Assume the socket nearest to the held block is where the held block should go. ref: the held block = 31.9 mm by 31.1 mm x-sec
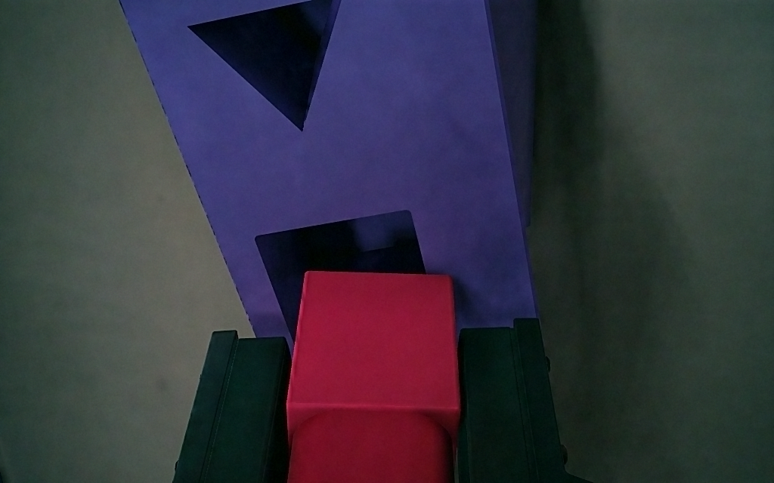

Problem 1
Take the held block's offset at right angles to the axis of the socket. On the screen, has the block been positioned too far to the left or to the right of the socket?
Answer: It has been positioned too far to the right.
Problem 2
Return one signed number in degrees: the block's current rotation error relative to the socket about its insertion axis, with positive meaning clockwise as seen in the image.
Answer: 14
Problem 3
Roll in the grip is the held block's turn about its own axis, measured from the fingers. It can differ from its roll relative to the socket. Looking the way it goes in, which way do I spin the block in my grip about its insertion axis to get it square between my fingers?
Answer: Counterclockwise
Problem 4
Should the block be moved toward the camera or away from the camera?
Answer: toward the camera
